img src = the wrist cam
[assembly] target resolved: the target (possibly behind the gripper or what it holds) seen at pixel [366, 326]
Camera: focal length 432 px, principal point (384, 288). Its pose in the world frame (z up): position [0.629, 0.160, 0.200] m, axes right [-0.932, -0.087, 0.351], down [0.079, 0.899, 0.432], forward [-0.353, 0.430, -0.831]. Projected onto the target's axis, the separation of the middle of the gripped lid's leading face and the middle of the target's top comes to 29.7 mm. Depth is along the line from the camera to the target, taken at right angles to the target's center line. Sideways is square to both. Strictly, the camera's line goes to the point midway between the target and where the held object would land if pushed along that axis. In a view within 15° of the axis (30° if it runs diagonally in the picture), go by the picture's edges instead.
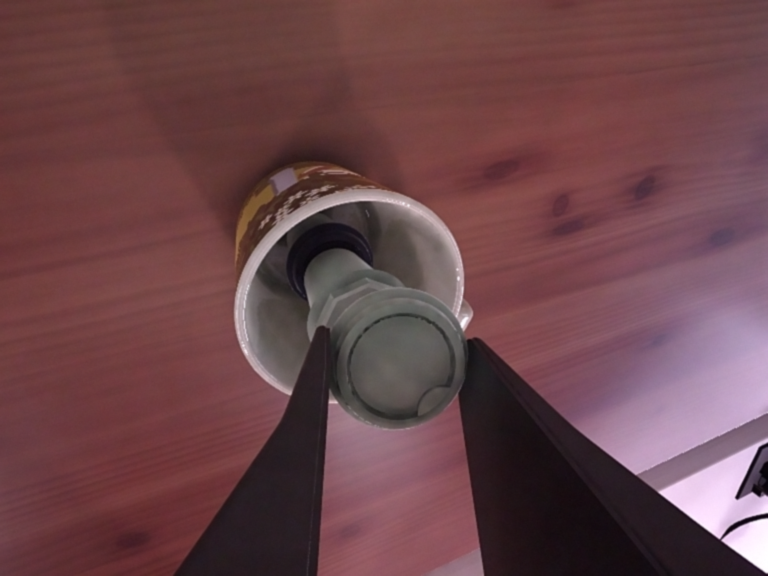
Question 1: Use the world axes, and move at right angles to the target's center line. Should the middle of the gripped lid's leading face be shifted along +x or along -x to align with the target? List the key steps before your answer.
Move right ≈ -2.4 mm, along [-0.85, -0.53, 0.00]
Move farther from the camera ≈ 8.5 mm, along [-0.53, 0.85, 0.00]
x: -2.4 × -0.85 + 8.5 × -0.53 = -2.5 mm
Answer: -x
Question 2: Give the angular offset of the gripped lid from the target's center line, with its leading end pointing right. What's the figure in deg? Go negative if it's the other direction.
1
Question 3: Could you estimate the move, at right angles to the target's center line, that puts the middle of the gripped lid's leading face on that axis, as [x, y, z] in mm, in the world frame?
[-2.4, 8.5, 0.0]
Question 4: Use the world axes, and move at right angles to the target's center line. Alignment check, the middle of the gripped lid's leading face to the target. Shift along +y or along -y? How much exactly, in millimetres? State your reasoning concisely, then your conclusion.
Move right ≈ -2.4 mm, along [-0.85, -0.53, 0.00]
Move farther from the camera ≈ 8.5 mm, along [-0.53, 0.85, 0.00]
y: -2.4 × -0.53 + 8.5 × 0.85 = 8.5 mm
Answer: 8.5 mm +y
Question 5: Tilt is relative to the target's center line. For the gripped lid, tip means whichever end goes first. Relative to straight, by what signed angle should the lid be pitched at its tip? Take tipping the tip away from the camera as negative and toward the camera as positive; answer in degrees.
+22°
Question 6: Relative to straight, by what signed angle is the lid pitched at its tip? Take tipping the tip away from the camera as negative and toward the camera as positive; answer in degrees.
-22°
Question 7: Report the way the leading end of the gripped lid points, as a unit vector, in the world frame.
[-0.21, 0.30, -0.93]
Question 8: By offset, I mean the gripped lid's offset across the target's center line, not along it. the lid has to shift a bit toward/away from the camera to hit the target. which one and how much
away, 8.5 mm
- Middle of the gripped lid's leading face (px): (396, 358)
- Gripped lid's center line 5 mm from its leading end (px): (400, 364)
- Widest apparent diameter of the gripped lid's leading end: 145 px
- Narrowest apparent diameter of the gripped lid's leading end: 136 px
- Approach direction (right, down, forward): [-0.35, -0.43, 0.83]
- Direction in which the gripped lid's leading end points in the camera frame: [-0.15, -0.15, 0.98]
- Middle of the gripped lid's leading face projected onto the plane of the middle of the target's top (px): (360, 303)
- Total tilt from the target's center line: 22°
